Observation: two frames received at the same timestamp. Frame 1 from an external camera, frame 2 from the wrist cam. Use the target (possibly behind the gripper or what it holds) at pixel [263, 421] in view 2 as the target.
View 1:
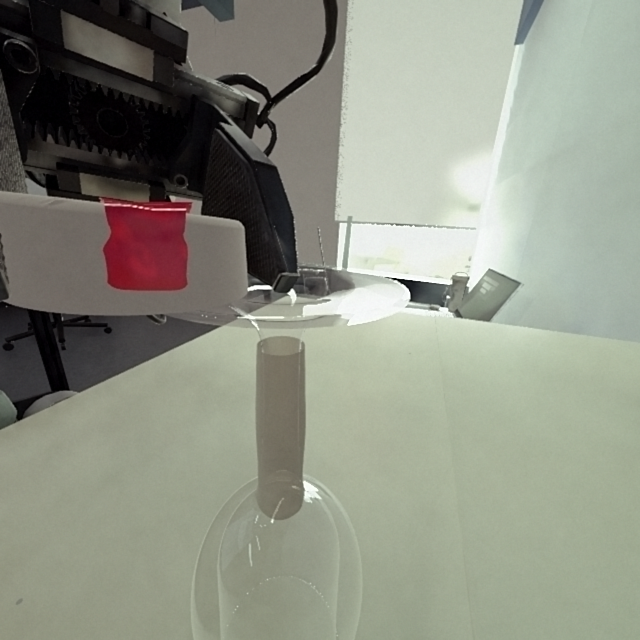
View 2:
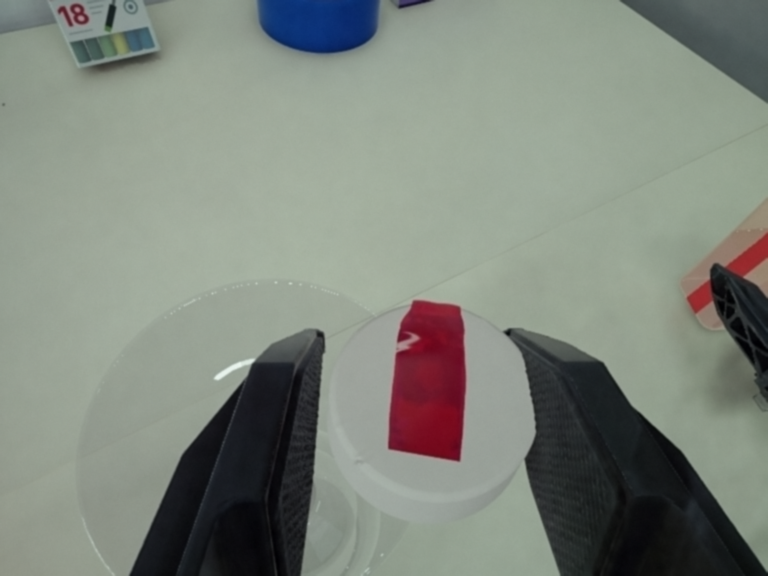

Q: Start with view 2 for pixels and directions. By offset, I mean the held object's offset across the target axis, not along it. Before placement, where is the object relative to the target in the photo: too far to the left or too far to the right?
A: It's too far to the right.
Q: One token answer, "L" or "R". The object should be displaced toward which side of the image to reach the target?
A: L
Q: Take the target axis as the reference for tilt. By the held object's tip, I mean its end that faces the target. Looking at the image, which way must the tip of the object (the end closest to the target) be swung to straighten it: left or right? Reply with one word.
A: left
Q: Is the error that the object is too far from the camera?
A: Yes
